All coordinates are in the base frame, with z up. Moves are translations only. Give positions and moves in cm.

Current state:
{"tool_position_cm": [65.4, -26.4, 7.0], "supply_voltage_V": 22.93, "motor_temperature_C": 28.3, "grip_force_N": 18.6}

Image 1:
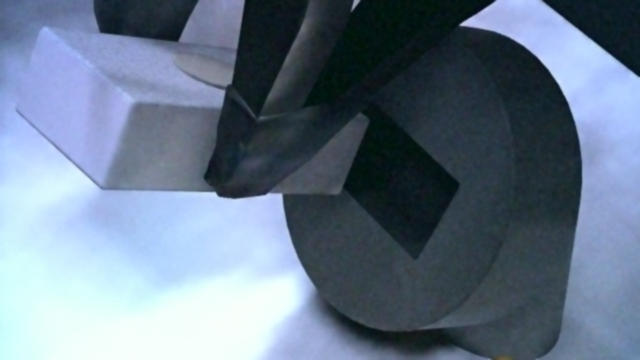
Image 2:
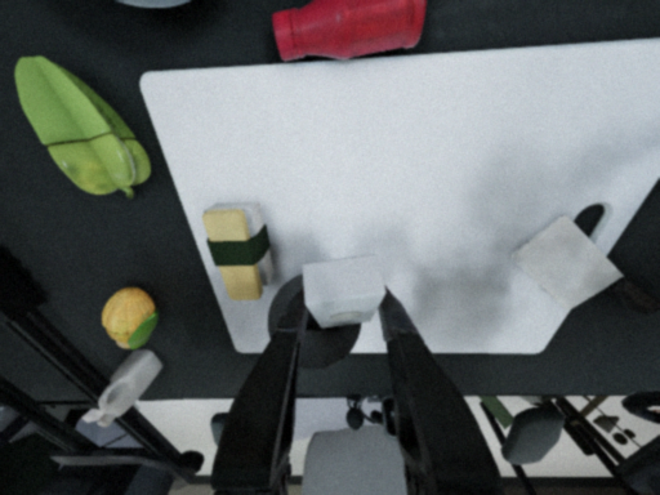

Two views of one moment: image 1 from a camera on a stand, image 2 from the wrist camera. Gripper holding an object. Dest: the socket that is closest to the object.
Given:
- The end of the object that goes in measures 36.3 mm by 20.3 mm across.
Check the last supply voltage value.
22.93 V

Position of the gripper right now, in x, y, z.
[65.4, -26.4, 7.0]
